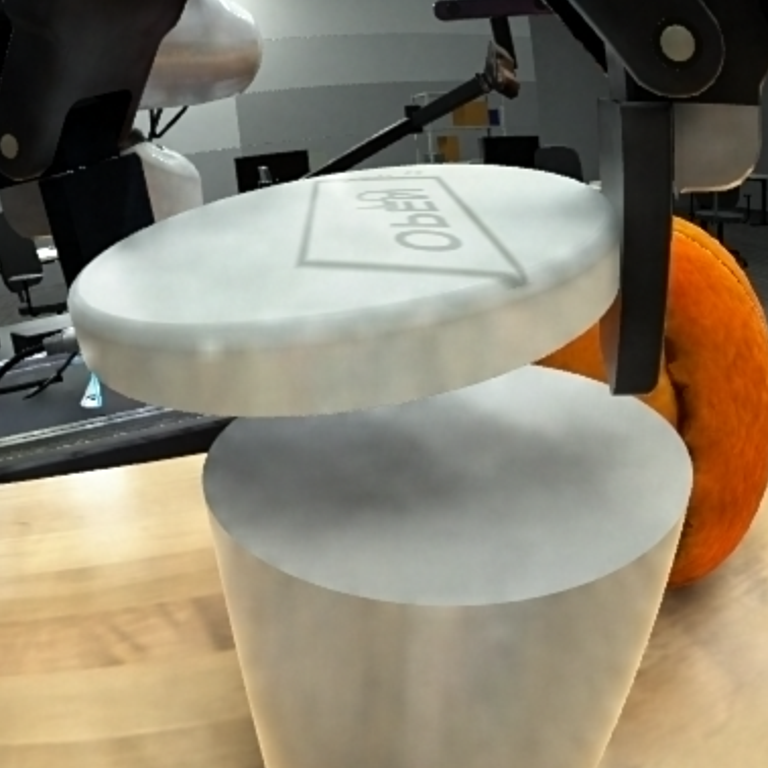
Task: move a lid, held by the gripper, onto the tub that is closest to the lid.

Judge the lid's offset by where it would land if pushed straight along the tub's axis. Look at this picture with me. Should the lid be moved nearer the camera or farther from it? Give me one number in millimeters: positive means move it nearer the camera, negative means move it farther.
+7 mm
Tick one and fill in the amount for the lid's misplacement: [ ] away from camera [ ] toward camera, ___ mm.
Away from camera, 7 mm
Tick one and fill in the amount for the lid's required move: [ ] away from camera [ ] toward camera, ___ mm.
Toward camera, 7 mm
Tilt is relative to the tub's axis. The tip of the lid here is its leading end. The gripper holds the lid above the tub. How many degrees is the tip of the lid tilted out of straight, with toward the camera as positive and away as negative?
-7.9°
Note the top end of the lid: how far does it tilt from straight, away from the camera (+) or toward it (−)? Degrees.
-7.9°
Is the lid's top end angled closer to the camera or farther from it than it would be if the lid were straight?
It's angled closer to the camera.
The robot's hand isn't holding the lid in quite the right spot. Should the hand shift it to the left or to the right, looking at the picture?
It should shift it to the right.
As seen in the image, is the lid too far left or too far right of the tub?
Too far left
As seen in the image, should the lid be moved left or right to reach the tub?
Right
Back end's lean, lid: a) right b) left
b
